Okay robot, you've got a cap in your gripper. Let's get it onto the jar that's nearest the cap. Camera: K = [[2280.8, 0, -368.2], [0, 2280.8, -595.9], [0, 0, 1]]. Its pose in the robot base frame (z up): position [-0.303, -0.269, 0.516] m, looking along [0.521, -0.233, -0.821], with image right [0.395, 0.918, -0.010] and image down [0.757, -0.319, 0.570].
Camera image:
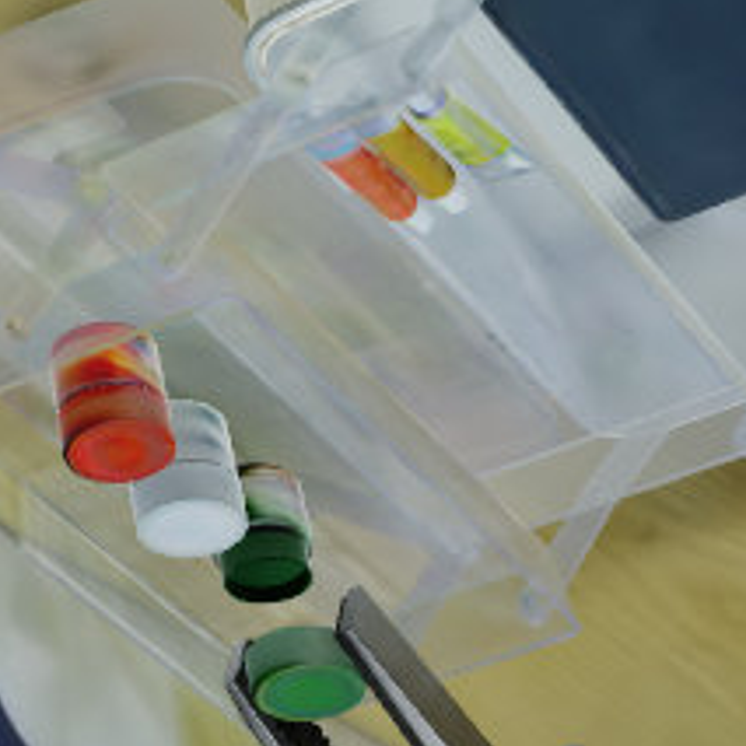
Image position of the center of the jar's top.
[268, 580]
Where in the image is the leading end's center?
[300, 653]
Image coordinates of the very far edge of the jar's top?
[273, 603]
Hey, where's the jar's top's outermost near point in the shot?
[263, 557]
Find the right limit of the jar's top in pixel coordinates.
[313, 574]
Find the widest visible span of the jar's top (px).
90 px
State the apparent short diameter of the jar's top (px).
46 px
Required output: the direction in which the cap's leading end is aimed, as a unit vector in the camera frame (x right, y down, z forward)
[0.02, -0.56, 0.83]
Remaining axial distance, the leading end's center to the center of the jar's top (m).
0.0294 m
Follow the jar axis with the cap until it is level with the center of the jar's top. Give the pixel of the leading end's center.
[278, 557]
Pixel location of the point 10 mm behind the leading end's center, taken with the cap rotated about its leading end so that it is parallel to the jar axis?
[308, 688]
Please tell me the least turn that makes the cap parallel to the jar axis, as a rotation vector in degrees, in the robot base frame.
[0, 1, 0]
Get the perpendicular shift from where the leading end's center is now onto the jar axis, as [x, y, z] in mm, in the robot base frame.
[12.5, -6.5, 0.0]
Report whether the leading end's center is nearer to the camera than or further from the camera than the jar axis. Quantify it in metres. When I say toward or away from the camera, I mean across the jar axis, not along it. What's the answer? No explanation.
nearer, 0.0132 m
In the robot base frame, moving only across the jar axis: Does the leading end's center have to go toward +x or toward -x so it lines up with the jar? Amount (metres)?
+x, 0.0125 m
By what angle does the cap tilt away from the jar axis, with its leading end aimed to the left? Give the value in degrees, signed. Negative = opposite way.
-0.2
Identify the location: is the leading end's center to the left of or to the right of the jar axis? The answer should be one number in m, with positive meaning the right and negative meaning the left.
0.0048
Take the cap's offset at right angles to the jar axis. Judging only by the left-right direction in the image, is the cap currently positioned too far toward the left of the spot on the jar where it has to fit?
No
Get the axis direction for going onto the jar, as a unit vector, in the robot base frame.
[0.00, 0.00, -1.00]
